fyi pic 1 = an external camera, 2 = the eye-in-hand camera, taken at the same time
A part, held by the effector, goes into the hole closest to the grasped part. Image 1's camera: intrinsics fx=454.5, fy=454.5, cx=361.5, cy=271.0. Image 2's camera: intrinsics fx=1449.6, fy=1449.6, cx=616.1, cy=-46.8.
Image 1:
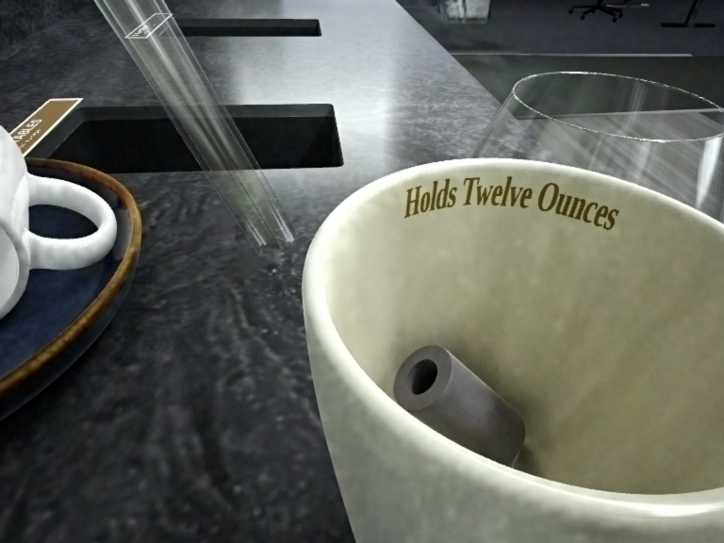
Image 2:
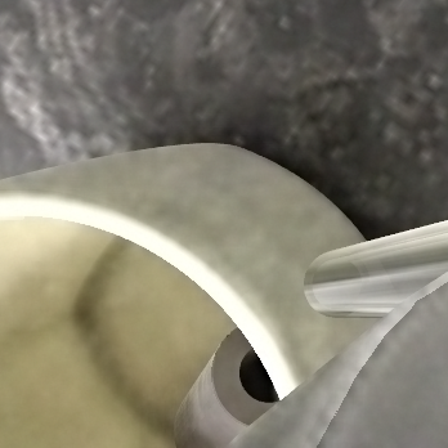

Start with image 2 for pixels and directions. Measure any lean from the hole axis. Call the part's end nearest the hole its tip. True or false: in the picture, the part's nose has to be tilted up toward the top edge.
False
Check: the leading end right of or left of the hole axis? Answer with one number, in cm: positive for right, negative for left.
-0.2
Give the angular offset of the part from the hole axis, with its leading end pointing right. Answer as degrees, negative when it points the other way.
+3
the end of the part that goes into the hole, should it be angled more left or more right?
left
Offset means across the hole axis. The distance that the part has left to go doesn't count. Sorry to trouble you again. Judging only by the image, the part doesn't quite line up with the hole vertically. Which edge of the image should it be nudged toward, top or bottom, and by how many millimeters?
Top, 4 mm
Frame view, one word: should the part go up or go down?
up
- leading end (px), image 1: (277, 243)
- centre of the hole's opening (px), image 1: (421, 376)
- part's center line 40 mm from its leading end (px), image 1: (170, 66)
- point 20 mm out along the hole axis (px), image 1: (376, 341)
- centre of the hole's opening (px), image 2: (269, 372)
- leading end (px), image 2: (336, 283)
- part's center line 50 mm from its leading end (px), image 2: (400, 275)
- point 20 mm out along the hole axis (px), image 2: (294, 340)
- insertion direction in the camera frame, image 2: [-0.41, 0.51, 0.76]
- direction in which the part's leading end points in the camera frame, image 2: [-0.33, 0.23, 0.92]
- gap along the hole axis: 6.0 cm
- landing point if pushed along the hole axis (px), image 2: (254, 389)
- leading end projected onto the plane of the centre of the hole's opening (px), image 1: (433, 370)
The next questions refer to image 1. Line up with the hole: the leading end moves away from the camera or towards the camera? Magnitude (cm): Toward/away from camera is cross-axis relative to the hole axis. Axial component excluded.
away, 0.2 cm
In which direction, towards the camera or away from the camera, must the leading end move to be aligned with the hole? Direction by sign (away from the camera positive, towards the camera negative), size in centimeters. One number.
+0.2
